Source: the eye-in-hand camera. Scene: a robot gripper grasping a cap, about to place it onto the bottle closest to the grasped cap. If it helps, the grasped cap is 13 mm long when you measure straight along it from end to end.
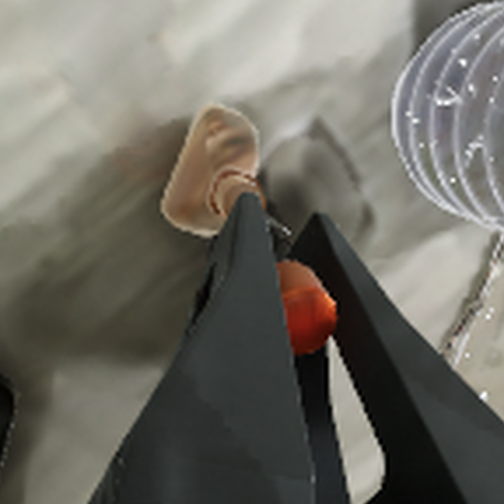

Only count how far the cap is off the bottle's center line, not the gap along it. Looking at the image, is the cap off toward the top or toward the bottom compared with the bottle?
It's off toward the bottom of the image.
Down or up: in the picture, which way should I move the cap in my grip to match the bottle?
up
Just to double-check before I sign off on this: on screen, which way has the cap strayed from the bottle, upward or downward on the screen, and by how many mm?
Downward, 9.5 mm
